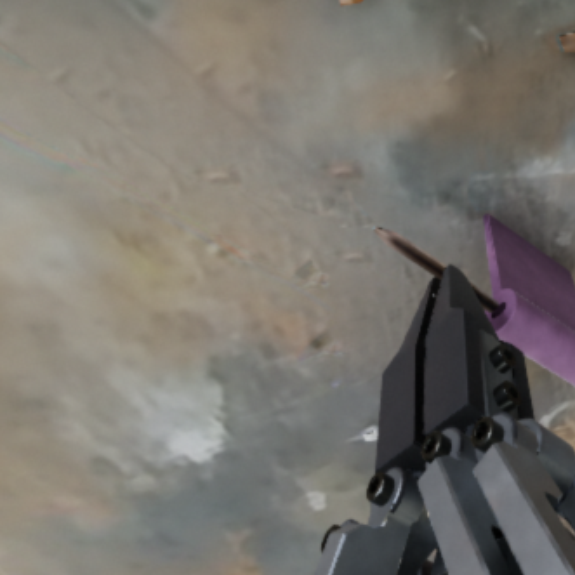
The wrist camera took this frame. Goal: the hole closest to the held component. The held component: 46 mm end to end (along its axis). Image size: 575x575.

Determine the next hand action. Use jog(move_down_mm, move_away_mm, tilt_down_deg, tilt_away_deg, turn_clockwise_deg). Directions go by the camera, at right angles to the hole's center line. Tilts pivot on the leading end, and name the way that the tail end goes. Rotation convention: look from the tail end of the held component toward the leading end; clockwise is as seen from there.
jog(-0.1, -2.4, 1, 2, 0)
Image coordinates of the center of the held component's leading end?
x=494, y=307
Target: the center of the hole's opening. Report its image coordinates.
x=498, y=310
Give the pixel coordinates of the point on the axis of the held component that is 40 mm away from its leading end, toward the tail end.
x=391, y=239
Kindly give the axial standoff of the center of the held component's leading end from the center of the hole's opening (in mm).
0.2 mm
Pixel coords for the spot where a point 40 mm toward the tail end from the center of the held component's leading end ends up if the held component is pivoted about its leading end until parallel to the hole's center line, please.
x=388, y=240
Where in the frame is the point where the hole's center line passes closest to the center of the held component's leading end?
x=498, y=309
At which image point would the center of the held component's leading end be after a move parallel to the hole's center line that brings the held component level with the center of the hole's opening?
x=495, y=308
